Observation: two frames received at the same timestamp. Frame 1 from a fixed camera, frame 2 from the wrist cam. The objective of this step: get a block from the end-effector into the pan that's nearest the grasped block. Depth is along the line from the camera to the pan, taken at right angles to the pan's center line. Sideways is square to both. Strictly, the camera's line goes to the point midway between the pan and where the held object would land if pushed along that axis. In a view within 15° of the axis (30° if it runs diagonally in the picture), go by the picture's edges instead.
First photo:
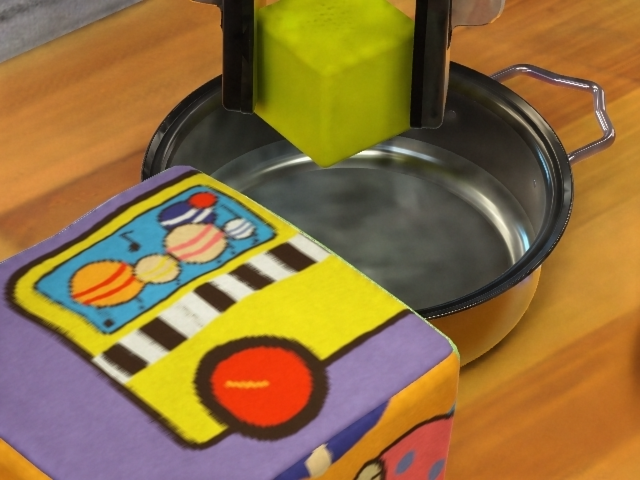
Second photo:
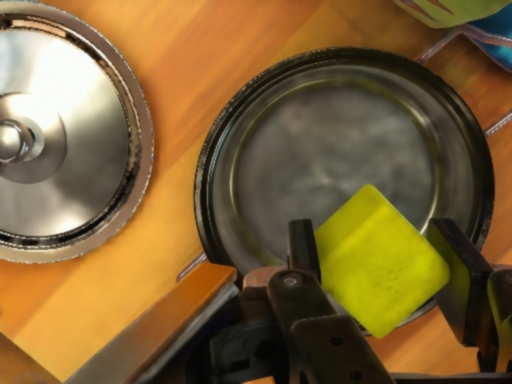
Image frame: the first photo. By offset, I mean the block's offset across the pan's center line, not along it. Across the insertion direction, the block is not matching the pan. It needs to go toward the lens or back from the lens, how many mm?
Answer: Toward the lens, 12.7 mm.
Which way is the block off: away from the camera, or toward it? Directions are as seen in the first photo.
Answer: away
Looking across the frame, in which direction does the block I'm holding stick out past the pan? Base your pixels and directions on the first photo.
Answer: To the left.
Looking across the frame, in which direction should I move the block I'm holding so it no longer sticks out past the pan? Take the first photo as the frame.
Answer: To the right.
